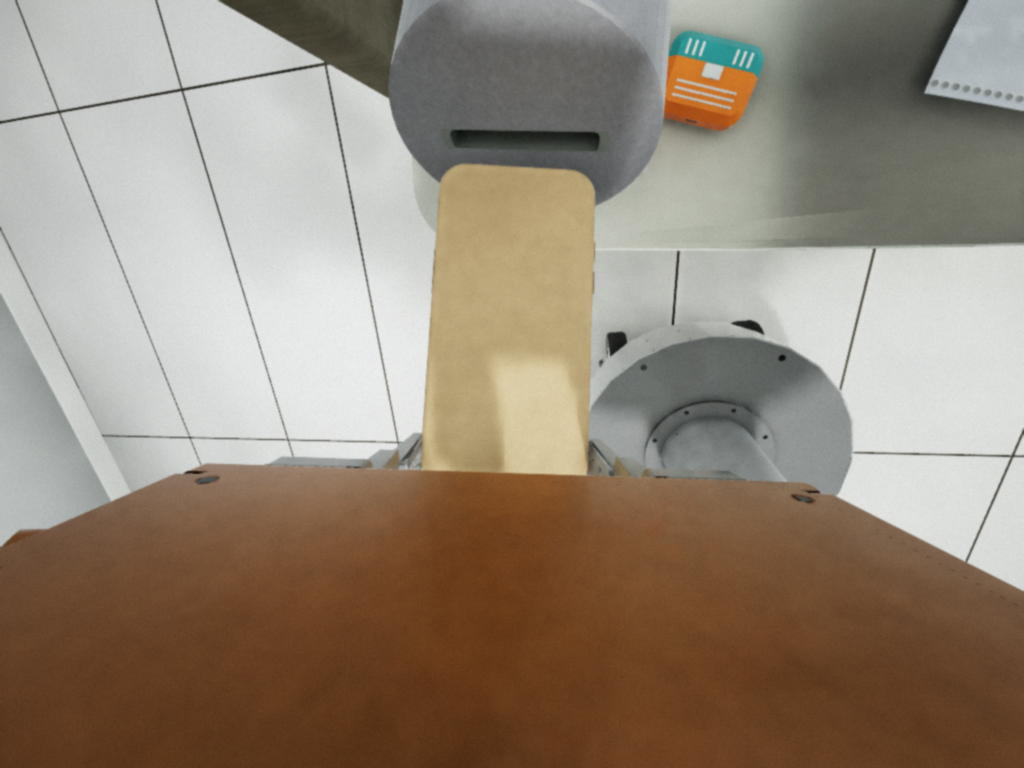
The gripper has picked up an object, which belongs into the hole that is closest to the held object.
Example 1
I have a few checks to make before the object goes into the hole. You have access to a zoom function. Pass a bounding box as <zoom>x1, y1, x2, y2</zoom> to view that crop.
<zoom>380, 10, 850, 480</zoom>
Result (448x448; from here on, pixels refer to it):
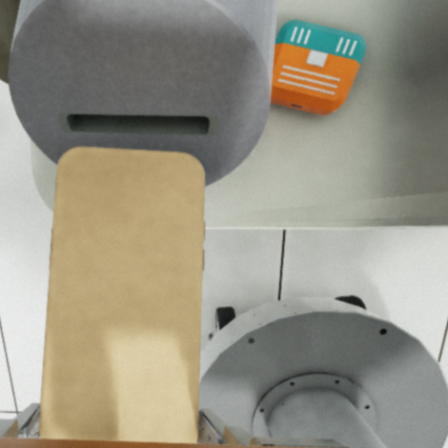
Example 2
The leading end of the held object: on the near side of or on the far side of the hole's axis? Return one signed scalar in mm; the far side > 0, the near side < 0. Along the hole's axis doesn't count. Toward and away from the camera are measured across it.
-4.3
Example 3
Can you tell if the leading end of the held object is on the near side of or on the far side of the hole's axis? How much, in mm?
4.3 mm to the near side
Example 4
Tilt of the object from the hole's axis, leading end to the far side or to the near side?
near side
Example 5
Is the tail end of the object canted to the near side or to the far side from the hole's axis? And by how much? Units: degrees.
2° to the far side
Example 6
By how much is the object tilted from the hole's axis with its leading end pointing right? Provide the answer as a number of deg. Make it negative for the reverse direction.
-5
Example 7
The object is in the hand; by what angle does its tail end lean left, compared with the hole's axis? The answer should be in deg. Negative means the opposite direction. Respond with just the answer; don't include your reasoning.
-5
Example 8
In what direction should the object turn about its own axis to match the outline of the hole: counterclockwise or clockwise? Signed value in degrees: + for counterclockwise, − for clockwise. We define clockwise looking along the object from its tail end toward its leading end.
8
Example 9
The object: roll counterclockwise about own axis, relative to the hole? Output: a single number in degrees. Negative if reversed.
-8
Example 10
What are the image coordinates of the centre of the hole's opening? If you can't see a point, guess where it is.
(136, 124)
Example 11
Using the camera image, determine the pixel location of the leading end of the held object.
(132, 153)
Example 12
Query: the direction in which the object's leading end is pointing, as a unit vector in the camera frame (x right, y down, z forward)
[0.05, -0.99, 0.10]
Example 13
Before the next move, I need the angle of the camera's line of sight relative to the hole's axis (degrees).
49
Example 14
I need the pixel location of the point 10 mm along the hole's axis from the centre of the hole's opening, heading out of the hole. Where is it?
(134, 141)
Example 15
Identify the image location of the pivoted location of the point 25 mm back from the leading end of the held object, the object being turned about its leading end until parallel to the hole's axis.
(126, 198)
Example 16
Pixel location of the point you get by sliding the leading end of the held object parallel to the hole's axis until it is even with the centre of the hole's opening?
(136, 117)
